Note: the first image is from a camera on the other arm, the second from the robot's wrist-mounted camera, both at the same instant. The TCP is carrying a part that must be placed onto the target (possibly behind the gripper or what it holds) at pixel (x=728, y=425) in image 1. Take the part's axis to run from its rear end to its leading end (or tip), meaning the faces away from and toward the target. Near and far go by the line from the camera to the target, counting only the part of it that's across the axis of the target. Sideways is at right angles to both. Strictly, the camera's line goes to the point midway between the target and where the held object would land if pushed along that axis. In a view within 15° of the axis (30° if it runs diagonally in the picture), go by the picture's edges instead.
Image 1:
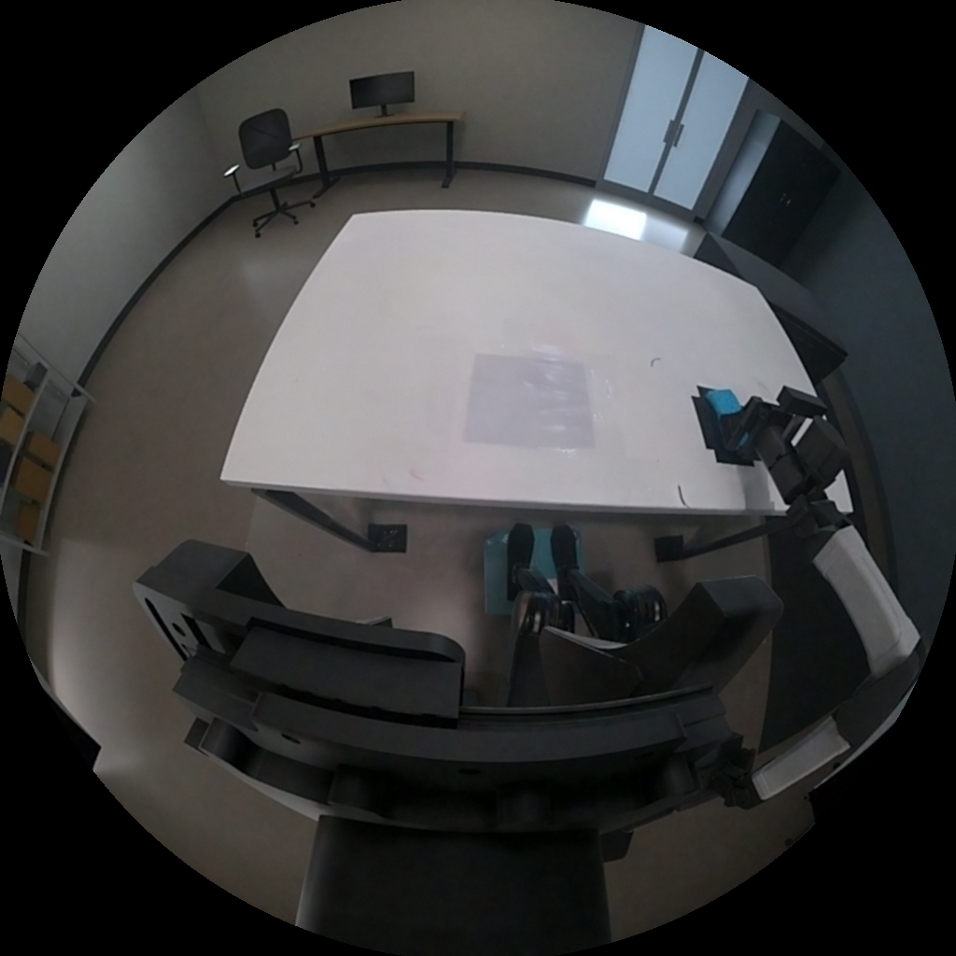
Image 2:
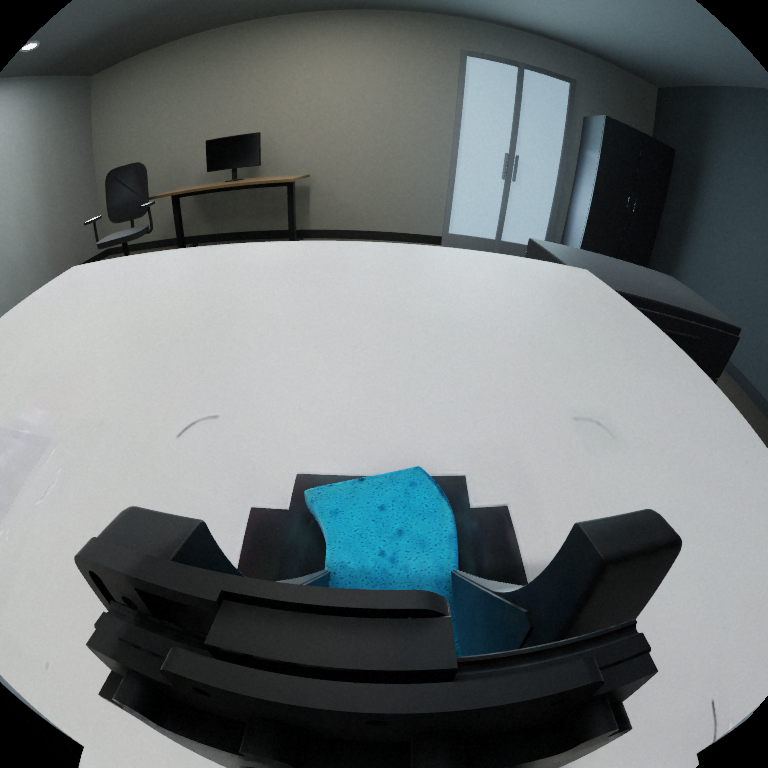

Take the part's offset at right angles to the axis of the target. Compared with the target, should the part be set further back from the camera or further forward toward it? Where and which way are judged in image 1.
Further forward

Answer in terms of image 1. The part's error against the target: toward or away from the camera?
Away

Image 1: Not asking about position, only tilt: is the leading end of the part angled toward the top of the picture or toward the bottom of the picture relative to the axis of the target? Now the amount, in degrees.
0 degrees
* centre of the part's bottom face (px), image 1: (728, 420)
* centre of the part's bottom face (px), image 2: (388, 582)
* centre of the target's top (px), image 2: (384, 599)
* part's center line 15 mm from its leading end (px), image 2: (391, 572)
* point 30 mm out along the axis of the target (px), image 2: (389, 580)
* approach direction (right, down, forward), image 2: [-0.06, 0.79, 0.61]
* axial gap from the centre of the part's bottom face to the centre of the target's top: 2.1 mm
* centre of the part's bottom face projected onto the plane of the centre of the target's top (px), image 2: (388, 583)
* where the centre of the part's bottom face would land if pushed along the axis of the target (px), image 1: (727, 421)
